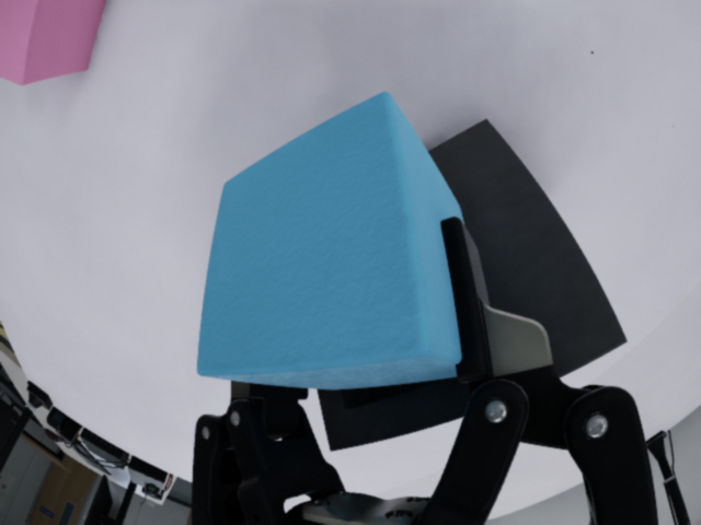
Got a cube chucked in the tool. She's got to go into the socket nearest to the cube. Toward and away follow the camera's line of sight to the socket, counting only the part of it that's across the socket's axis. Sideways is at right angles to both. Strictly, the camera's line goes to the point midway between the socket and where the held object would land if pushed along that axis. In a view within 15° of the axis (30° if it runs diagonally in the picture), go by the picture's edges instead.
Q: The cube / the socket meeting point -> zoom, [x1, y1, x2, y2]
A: [230, 105, 650, 525]
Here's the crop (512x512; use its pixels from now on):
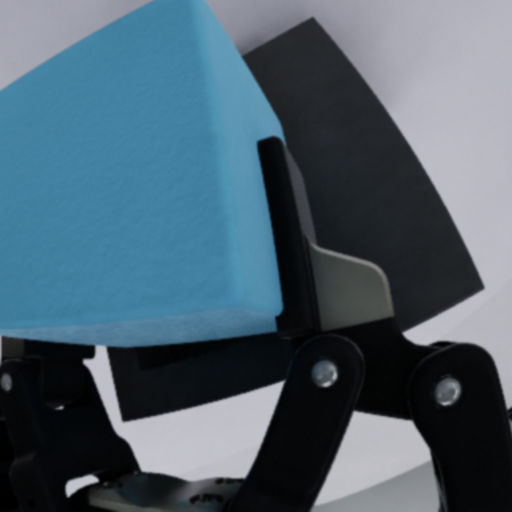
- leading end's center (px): [204, 238]
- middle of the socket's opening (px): [199, 249]
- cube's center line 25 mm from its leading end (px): [161, 213]
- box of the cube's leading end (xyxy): [121, 122, 319, 347]
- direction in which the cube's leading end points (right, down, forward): [0.54, 0.34, 0.77]
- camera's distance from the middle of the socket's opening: 12.8 cm
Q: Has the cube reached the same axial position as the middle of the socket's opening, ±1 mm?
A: no
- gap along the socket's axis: 8.3 mm
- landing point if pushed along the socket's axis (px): [215, 244]
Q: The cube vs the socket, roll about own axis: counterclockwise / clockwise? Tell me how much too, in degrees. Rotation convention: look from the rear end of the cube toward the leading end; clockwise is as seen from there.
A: 12 degrees clockwise
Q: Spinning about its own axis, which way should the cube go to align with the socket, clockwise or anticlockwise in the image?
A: It should go anticlockwise.
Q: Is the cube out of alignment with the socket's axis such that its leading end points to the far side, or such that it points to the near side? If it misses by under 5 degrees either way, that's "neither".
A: neither
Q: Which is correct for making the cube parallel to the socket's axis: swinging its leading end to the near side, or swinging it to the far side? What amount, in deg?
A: 1 degree to the far side
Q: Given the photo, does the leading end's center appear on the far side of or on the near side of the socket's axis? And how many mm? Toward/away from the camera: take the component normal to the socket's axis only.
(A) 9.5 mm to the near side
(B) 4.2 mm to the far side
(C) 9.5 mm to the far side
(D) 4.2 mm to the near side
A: D
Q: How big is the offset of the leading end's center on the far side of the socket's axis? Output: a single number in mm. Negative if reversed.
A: -4.2
